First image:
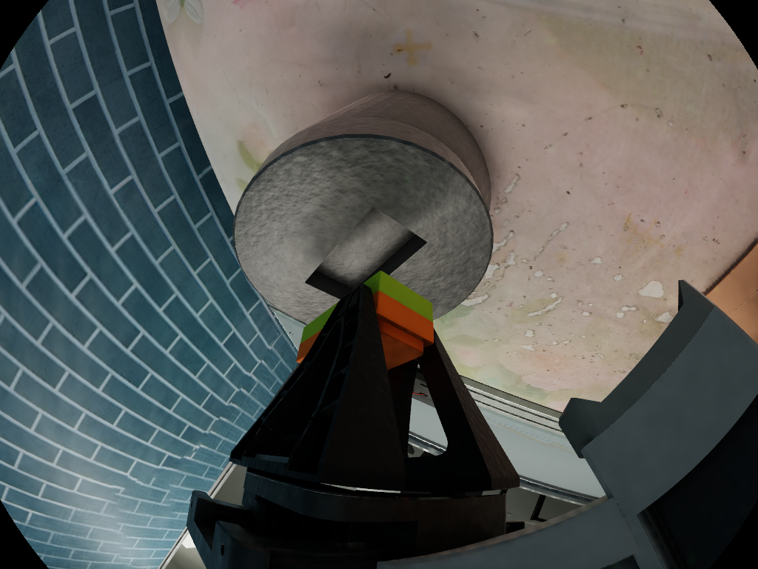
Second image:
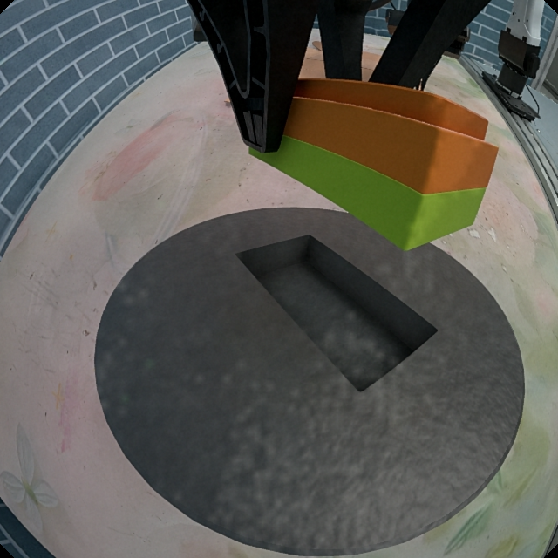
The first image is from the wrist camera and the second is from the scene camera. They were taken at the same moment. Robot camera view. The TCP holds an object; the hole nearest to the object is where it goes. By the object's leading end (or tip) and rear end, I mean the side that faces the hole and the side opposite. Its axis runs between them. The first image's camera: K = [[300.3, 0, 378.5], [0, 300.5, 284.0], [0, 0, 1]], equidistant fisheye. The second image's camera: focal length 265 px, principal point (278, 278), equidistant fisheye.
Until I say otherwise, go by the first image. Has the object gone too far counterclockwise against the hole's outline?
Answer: No

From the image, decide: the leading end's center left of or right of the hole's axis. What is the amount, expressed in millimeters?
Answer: 2 mm right

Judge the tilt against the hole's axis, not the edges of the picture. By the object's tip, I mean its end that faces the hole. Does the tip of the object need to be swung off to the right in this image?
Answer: No.

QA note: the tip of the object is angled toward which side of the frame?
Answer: Right

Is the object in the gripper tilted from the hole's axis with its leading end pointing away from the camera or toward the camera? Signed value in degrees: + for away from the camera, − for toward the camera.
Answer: -1.8

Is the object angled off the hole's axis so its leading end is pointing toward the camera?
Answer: Yes

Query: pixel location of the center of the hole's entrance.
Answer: (361, 263)

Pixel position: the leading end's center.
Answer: (361, 317)

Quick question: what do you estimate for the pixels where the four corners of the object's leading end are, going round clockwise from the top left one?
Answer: (303, 327), (380, 269), (433, 303), (349, 349)

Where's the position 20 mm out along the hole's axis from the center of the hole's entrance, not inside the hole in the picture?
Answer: (359, 291)

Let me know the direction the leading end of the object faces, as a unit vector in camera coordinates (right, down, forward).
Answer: [0.07, -0.76, 0.64]

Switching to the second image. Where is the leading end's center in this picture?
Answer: (347, 177)

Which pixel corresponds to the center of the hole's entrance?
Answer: (328, 288)

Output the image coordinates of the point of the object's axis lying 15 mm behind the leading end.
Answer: (355, 123)

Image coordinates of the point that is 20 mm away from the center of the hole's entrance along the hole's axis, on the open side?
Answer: (337, 233)

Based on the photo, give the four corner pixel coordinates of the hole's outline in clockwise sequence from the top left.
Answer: (234, 253), (309, 234), (438, 330), (360, 393)

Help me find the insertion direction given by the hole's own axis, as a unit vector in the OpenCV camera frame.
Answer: [-0.04, 0.80, 0.59]

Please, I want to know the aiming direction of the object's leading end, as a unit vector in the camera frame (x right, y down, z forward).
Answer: [-0.04, 0.76, 0.65]

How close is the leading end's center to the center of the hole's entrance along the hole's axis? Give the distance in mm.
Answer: 36 mm

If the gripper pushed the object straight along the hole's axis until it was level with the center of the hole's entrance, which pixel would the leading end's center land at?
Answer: (329, 285)

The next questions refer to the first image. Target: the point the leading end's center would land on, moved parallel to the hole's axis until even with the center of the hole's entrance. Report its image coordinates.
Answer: (364, 263)
